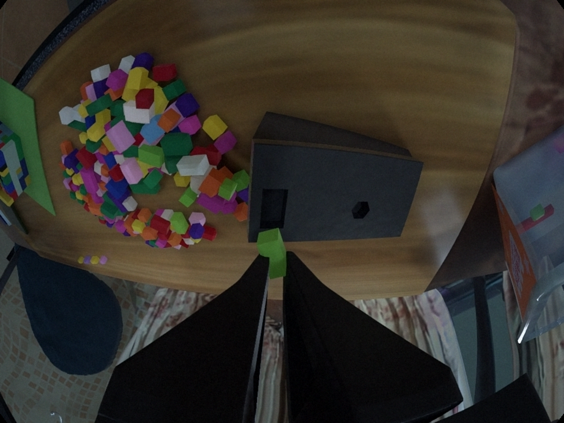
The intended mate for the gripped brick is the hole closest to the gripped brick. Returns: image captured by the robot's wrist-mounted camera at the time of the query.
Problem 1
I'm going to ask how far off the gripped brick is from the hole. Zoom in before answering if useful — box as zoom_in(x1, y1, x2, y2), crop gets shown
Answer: zoom_in(220, 170, 340, 290)
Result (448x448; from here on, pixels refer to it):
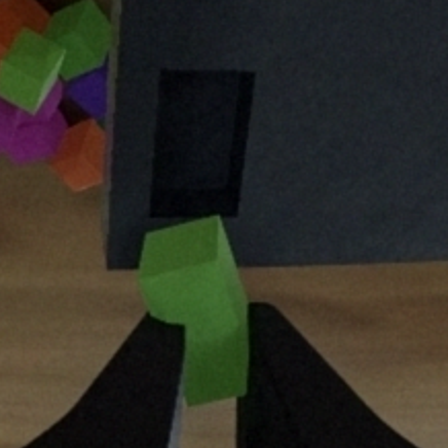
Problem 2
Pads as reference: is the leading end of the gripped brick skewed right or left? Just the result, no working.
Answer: Right
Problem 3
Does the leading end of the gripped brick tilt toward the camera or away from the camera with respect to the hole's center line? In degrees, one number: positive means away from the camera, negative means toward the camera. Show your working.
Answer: Leading end at x=204, y=288
10 mm back along its center line: x=201, y=340
If it were straight, that would be at x=222, y=346
The difference has a component of 10.9 px toward the camera
At about 7.66 px/mm, that's 10.9 / 7.66 = 1.4 mm
Its rear end leans asin(1.4 / 10) = 8° that way, so its leading end points away from the camera
Answer: 8
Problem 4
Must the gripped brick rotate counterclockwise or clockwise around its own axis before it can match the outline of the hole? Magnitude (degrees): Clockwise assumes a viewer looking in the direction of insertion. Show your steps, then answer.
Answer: Across its leading end, its midline runs from x=169, y=296 to x=240, y=279
Matched to the hole, that would run from x=168, y=284 to x=241, y=291
So it's rolled about 22° counterclockwise
Answer: Clockwise, 22°
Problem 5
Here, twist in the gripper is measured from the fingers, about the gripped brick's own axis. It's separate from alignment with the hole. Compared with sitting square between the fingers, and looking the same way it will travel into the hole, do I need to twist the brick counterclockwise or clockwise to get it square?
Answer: clockwise
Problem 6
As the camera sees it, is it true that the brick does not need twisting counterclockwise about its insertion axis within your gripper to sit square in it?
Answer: Yes
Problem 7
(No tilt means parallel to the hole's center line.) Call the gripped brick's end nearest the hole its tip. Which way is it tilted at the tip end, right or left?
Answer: right
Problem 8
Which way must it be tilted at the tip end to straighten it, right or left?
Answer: left
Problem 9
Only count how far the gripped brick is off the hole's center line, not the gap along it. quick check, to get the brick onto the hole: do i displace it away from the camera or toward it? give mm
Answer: toward the camera, 9.3 mm
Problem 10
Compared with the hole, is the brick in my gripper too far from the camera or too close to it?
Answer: It's too far from the camera.
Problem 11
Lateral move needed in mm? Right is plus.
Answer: 4.6 mm
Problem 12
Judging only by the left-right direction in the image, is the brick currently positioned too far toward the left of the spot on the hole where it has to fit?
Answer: Yes
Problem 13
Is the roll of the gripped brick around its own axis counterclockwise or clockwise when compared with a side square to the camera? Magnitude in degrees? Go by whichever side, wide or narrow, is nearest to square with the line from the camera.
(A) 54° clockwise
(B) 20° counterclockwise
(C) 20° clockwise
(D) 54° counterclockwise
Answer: B
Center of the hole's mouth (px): x=200, y=146
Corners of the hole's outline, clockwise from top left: x=160, y=68, x=256, y=71, x=237, y=217, x=148, y=217
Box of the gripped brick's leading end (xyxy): [146, 214, 260, 355]
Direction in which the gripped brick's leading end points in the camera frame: [0.01, -0.38, 0.93]
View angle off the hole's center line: 28°
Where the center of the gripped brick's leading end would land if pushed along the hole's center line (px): x=185, y=223
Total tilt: 13°
